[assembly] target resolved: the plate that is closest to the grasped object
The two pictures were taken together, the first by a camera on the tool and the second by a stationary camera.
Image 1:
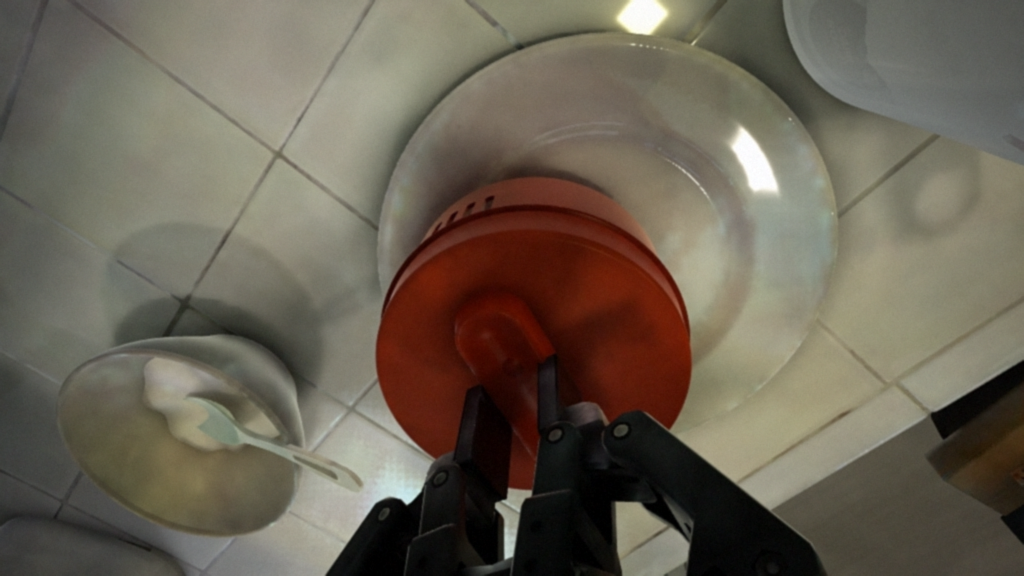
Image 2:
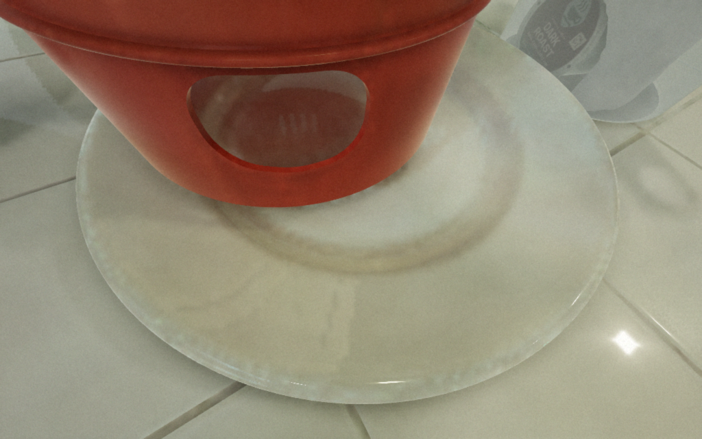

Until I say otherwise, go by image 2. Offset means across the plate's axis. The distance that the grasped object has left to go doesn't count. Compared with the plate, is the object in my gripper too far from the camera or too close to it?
It's too far from the camera.

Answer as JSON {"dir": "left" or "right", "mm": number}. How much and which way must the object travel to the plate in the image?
{"dir": "right", "mm": 28.8}

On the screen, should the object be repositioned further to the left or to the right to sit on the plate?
It should be repositioned further to the right.
